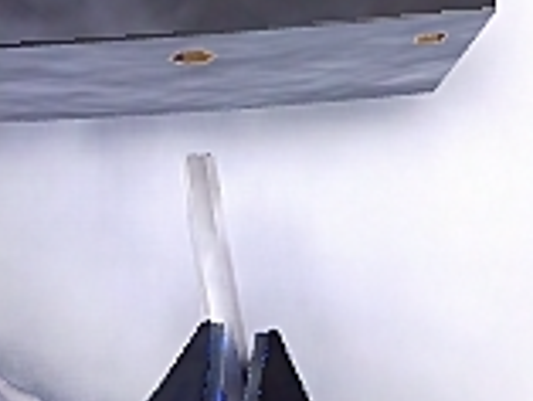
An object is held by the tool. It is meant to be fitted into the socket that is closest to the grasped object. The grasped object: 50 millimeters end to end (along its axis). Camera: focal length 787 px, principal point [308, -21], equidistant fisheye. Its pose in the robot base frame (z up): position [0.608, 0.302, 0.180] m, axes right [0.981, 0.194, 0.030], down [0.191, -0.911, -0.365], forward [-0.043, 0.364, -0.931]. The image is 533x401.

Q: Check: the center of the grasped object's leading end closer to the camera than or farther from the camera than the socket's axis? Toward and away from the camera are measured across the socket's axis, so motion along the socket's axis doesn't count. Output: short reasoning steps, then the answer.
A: Leading end at [197, 159], socket at [192, 57]
Gap along the axis ≈ 14.1 mm
Pushed straight in, it lands at [192, 68]
Its miss has a component of 11.3 px farther from the camera
Scale that way ≈ 1.79 px/mm
Offset = 11.3 / 1.79 = 6.3 mm
Final answer: farther
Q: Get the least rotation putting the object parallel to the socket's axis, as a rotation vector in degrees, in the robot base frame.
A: [9, 3, -6]
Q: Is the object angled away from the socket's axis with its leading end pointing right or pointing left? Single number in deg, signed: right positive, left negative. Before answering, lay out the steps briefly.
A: Leading end at [197, 159]
30 mm back along its center line: [229, 356]
If it were straight, that would be at [211, 357]
The difference has a component of 17.5 px right
At about 7.02 px/mm, that's 17.5 / 7.02 = 2.5 mm
Its rear end leans asin(2.5 / 30) = 5° that way, so its leading end points left
Final answer: -5
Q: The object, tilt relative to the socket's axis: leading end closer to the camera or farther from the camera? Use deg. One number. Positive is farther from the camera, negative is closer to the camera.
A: 10
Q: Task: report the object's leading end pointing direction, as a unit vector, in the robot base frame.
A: [-0.37, 0.91, -0.16]
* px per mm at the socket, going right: 6.8
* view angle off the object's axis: 72°
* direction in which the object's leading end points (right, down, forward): [-0.19, -0.85, 0.50]
